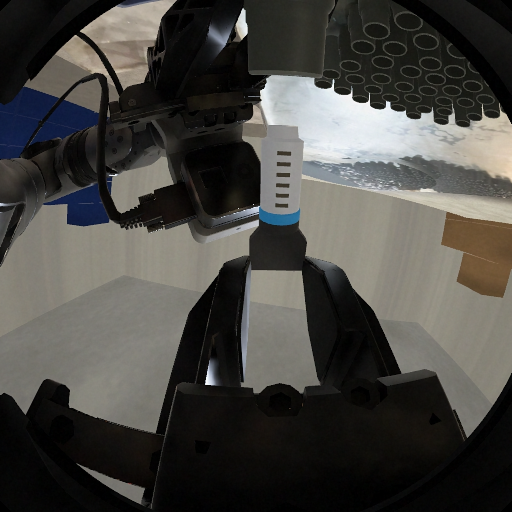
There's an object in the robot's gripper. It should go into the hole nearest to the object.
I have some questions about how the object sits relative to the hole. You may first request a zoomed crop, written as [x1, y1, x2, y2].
[150, 0, 410, 260]
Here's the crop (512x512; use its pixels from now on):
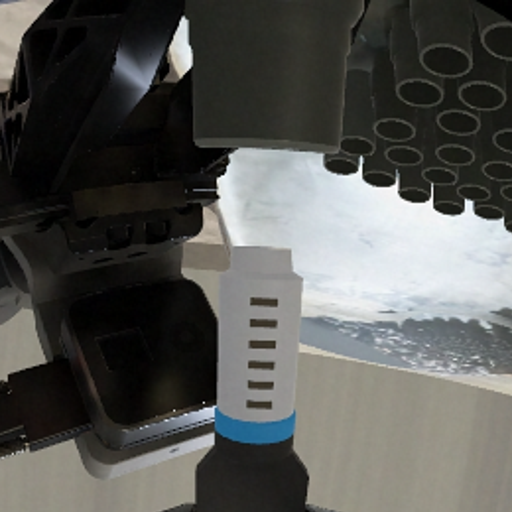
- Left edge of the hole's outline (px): (202, 146)
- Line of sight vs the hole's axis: 89.2 deg
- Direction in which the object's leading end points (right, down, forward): [0.00, -0.84, -0.55]
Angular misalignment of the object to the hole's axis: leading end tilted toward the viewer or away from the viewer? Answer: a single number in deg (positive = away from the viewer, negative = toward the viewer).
8.7
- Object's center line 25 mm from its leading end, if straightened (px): (256, 374)
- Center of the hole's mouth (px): (266, 147)
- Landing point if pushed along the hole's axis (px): (265, 148)
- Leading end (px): (262, 247)
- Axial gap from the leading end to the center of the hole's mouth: 18 mm
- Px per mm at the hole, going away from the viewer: 0.1
